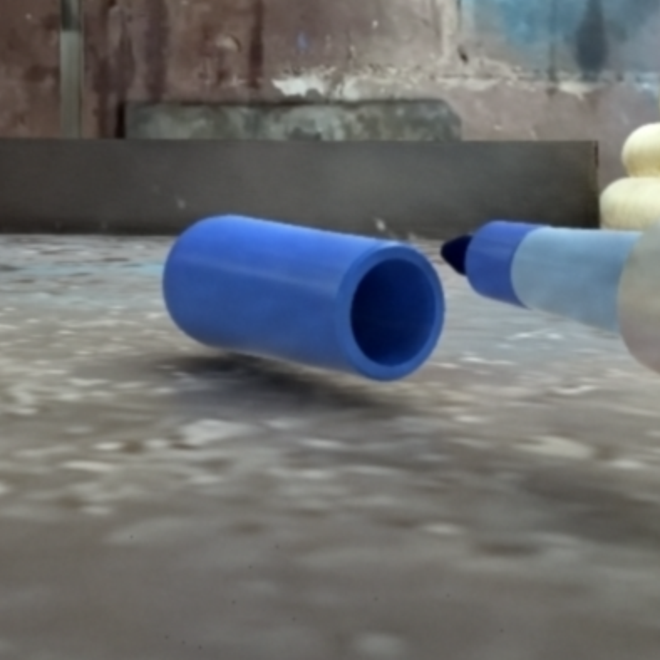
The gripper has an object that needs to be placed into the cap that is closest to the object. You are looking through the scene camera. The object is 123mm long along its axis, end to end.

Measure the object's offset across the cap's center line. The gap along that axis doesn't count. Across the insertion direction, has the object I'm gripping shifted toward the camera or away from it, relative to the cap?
It has shifted away from the camera.

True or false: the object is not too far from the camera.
False

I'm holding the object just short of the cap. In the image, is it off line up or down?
up

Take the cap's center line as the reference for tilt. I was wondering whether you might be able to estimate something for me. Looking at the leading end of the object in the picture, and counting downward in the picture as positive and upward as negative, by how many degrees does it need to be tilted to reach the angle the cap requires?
+3.4°

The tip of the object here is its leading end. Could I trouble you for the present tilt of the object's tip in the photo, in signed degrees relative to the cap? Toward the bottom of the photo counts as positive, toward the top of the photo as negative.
-3.4°

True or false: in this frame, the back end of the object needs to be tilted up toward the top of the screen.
True
